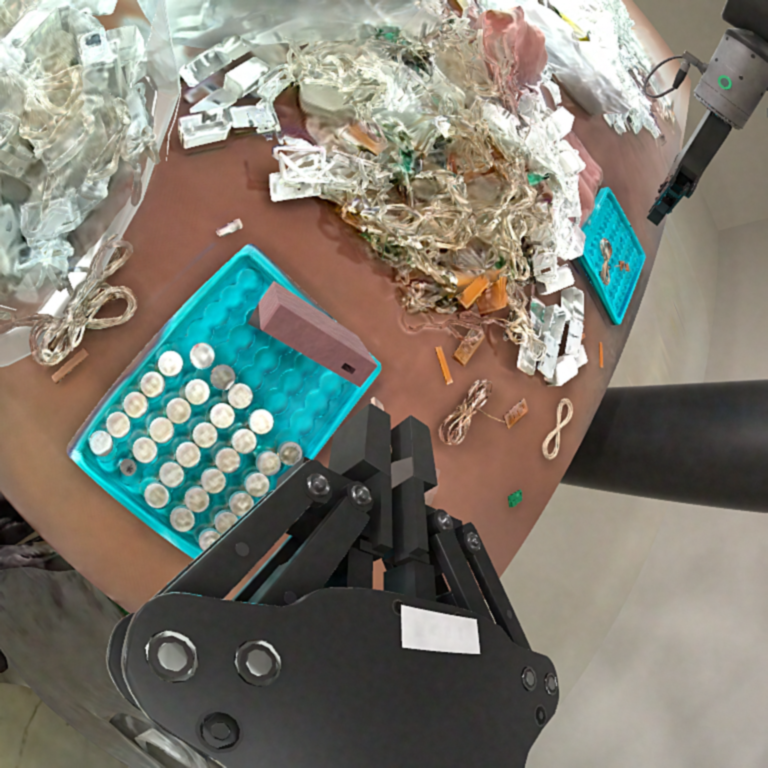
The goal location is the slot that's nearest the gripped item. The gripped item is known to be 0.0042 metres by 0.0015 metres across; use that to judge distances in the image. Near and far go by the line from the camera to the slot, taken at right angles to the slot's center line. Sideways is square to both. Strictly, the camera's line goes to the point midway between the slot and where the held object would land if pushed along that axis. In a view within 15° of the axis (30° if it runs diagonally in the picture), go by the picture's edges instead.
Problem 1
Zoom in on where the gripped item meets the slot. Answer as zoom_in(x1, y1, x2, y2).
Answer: zoom_in(310, 320, 410, 420)
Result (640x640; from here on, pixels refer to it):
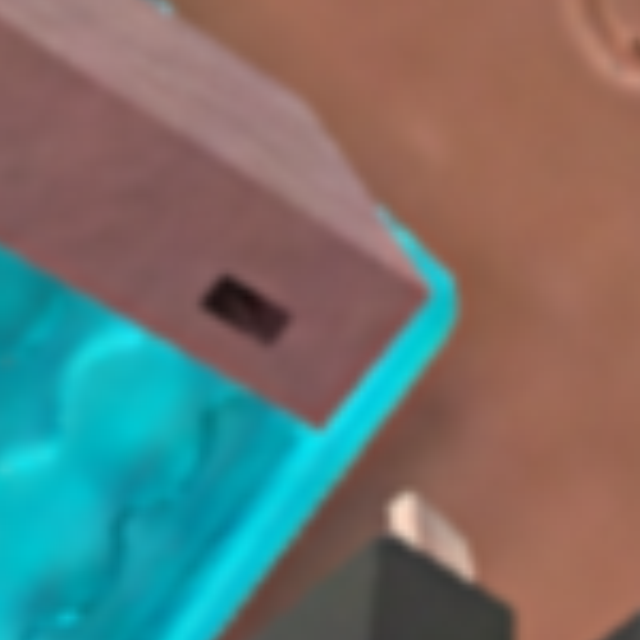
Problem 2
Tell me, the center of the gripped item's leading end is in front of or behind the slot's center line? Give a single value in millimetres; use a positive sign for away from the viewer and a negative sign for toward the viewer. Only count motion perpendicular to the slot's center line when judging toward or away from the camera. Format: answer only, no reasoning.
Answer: 2.7
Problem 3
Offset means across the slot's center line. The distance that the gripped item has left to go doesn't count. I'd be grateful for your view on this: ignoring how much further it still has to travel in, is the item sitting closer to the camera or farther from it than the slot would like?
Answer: farther
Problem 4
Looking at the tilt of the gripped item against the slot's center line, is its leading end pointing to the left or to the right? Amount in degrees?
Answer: Can't tell exactly from this view: probably between 8.0° left and 28.0° right. A closer look or another angle would help.
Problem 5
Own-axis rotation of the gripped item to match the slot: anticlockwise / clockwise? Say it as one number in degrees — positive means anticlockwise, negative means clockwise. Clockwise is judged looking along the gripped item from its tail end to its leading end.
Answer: 9.9
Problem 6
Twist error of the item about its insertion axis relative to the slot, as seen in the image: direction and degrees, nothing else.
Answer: clockwise 9.9°
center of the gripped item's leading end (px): (427,523)
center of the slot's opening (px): (246,311)
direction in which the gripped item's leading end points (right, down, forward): [-0.12, -0.53, 0.84]
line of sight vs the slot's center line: 31.0°
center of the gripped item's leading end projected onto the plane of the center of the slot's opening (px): (313,324)
